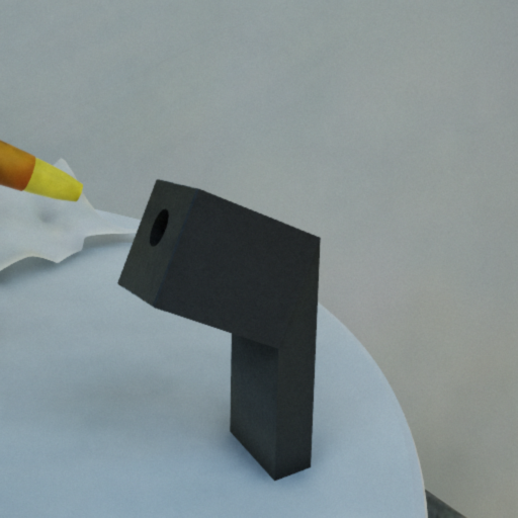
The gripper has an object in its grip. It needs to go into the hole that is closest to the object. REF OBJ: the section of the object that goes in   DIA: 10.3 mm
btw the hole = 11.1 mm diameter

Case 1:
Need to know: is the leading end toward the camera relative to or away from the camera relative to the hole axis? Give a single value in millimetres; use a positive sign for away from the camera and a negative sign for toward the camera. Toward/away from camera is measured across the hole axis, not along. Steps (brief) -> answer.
Leading end at x=80, y=193, hole at x=159, y=227
Gap along the axis ≈ 23.1 mm
Pushed straight in, it lands at x=157, y=222
Its miss has a component of 3.6 px away from the camera
Scale that way ≈ 1.19 px/mm
Offset = 3.6 / 1.19 = 3.0 mm
Answer: +3.0
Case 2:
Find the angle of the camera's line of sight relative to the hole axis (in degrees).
71°
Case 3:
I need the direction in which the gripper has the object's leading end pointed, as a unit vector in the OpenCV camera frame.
[0.84, 0.32, 0.43]
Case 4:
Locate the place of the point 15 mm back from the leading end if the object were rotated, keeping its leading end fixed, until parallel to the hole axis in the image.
x=27, y=173
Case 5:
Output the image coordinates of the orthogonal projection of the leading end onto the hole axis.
x=81, y=198
